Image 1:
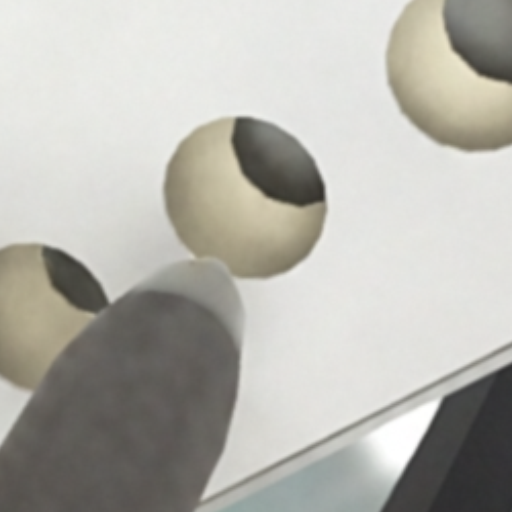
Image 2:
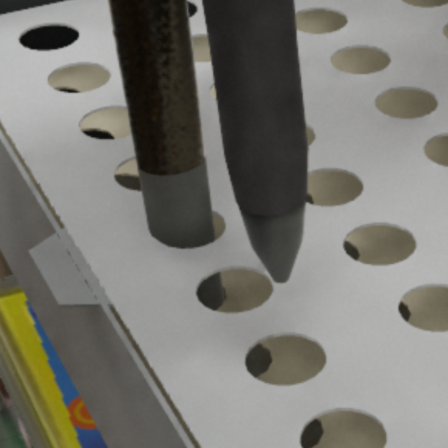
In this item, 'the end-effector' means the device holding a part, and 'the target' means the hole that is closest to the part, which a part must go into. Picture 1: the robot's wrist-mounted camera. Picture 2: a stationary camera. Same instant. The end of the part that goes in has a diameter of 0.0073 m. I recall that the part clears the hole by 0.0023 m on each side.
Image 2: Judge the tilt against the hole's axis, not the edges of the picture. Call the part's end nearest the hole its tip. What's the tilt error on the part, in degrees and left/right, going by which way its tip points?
3° right

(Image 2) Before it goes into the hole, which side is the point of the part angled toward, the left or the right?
It's angled toward the right.

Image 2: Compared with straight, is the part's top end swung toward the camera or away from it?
The top end is swung toward the camera.

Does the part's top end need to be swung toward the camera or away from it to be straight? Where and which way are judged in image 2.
The top end needs to be swung away from the camera.

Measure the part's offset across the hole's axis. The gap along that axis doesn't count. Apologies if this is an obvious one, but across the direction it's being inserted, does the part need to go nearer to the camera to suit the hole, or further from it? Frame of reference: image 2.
further

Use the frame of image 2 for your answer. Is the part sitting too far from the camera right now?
No

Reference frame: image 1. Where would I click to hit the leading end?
(210, 274)

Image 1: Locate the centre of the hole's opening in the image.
(243, 199)

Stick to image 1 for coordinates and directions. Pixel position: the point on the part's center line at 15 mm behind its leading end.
(159, 367)

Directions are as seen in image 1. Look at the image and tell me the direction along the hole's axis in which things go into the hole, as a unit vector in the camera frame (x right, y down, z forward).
[0.33, -0.41, 0.85]

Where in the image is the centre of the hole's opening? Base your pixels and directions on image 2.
(285, 358)

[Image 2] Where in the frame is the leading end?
(281, 277)

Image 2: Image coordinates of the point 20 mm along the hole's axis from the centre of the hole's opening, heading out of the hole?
(279, 248)

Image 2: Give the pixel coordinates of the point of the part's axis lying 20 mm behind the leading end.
(267, 162)

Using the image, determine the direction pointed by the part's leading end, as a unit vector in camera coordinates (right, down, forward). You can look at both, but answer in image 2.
[0.02, 0.75, 0.66]

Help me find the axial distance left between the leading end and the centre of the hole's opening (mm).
17 mm

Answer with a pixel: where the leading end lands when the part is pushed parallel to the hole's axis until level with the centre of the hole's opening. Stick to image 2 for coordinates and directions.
(286, 370)

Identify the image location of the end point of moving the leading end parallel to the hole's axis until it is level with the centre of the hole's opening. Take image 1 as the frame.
(280, 196)

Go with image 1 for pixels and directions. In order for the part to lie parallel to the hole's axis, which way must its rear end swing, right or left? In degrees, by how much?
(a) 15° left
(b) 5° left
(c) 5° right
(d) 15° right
b

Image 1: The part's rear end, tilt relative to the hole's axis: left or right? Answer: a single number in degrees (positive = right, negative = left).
5
